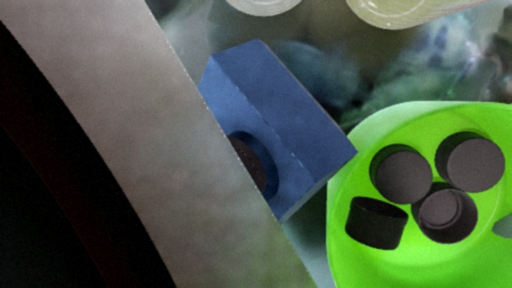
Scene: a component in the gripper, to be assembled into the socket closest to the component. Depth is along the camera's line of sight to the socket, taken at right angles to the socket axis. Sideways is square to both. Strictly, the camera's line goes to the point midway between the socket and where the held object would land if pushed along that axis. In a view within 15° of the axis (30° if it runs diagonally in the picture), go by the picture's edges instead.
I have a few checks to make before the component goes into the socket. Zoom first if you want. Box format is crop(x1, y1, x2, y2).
crop(150, 80, 320, 250)
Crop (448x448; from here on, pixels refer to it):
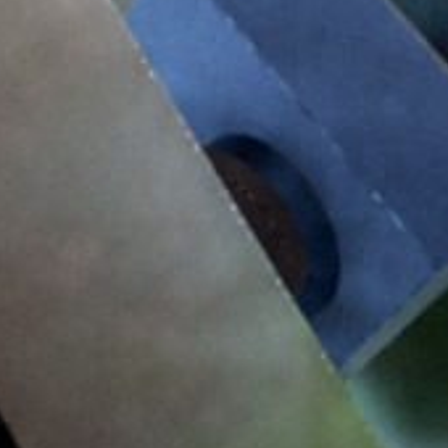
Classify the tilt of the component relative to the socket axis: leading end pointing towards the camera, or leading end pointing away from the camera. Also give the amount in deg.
Away, 9°
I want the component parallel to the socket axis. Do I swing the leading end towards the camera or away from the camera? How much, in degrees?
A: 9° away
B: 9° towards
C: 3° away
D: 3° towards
B
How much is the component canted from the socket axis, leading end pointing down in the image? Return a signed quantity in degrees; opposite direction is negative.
-11
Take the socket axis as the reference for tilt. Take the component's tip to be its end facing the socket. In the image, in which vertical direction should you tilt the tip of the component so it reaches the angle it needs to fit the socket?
Down
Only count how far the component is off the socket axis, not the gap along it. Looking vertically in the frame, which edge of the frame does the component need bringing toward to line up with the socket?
The bottom edge
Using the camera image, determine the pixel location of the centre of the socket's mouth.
x=264, y=227
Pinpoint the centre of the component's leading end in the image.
x=218, y=231
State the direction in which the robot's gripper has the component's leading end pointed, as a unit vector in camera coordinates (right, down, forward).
[0.50, -0.50, 0.71]
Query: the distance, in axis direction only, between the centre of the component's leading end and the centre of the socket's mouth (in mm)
8.7 mm
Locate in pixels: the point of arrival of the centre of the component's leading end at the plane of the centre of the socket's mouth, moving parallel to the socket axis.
x=255, y=209
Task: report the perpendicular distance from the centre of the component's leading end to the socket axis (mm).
3.4 mm
